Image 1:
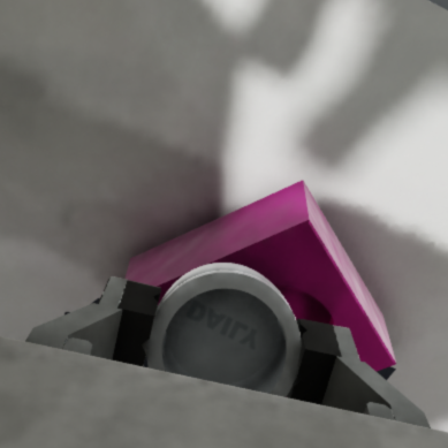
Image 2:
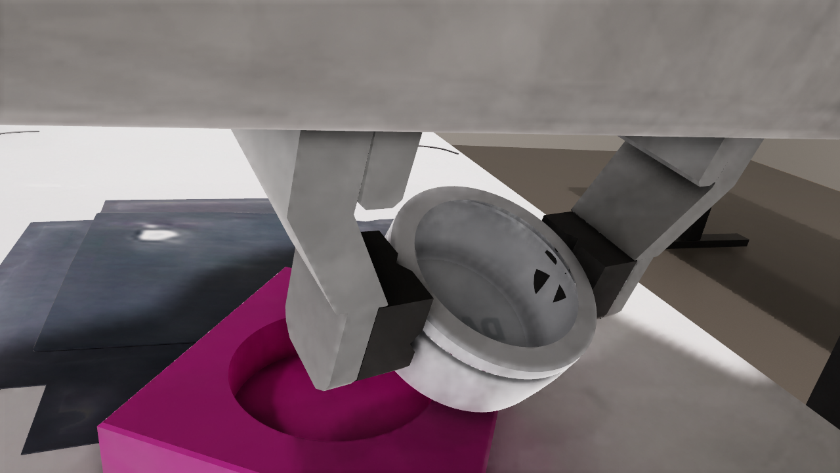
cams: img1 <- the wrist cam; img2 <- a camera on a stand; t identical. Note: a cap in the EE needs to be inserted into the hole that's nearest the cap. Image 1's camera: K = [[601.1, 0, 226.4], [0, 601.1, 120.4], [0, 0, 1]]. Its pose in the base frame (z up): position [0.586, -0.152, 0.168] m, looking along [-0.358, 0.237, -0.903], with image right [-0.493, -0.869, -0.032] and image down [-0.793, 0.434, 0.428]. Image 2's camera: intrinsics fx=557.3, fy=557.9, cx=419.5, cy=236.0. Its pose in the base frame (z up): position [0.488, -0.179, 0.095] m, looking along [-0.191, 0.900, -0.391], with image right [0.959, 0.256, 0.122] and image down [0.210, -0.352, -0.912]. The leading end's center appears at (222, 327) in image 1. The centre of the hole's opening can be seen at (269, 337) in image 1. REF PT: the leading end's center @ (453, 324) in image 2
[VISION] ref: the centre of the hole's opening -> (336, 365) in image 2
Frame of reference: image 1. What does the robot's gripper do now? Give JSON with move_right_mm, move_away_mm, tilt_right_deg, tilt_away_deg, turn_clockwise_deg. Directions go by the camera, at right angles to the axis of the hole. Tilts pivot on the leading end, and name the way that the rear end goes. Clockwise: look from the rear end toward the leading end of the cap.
{"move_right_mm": 14.3, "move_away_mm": 17.5, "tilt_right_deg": -4, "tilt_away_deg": 27, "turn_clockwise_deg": 0}

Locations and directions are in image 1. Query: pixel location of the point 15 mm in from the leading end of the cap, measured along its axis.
(224, 345)

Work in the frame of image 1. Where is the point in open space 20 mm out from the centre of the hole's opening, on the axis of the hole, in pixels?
(271, 388)

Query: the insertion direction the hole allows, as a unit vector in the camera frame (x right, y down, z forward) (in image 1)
[0.03, -0.43, 0.90]

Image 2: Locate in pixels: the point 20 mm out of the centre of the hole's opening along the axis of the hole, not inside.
(343, 281)

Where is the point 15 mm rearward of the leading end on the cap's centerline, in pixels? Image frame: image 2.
(488, 279)

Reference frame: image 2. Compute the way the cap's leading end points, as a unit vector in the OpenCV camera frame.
[-0.38, 0.64, 0.67]

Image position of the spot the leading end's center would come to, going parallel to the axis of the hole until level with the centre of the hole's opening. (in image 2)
(443, 382)

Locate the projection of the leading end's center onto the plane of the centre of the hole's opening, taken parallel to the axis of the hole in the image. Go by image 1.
(224, 293)
